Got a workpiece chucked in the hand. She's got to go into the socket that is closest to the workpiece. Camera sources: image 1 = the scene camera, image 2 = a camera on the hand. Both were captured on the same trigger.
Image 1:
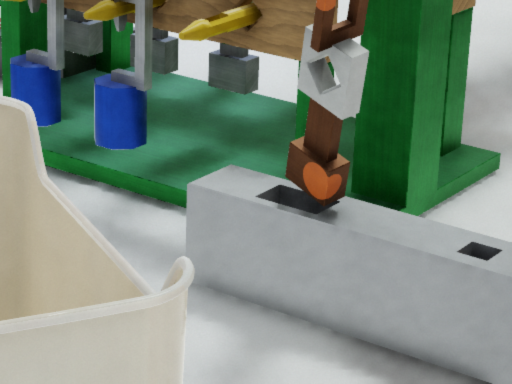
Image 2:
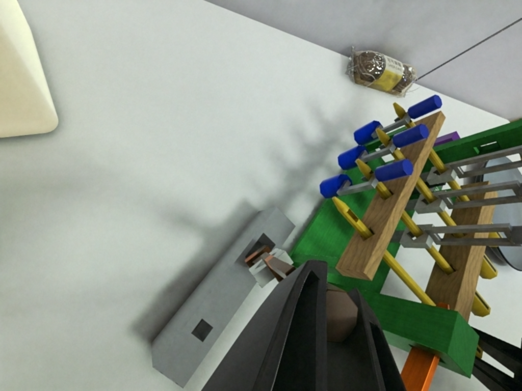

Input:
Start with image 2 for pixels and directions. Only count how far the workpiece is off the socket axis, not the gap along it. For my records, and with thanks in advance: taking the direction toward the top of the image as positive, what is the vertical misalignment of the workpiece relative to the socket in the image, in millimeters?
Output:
-5.6 mm
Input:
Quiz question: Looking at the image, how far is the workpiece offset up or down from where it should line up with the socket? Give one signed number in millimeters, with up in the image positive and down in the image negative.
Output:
-5.6 mm
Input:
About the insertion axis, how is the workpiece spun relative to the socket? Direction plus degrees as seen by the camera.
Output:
CW 13°
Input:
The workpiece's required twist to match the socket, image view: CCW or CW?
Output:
CCW
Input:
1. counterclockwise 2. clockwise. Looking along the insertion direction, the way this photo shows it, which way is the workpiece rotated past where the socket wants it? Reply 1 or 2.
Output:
2
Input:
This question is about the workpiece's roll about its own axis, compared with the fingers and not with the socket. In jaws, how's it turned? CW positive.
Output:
+13°
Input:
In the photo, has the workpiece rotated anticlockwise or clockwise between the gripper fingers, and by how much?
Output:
It has rotated 13° clockwise between the fingers.
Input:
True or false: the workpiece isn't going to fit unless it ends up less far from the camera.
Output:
False
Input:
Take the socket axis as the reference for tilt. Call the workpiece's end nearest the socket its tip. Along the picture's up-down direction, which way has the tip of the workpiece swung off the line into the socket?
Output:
Upward
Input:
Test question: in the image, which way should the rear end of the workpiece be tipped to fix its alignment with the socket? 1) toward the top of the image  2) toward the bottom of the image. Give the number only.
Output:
1
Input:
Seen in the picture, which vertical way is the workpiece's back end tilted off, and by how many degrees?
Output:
Down, 4°
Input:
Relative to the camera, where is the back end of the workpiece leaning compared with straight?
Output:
Toward the camera
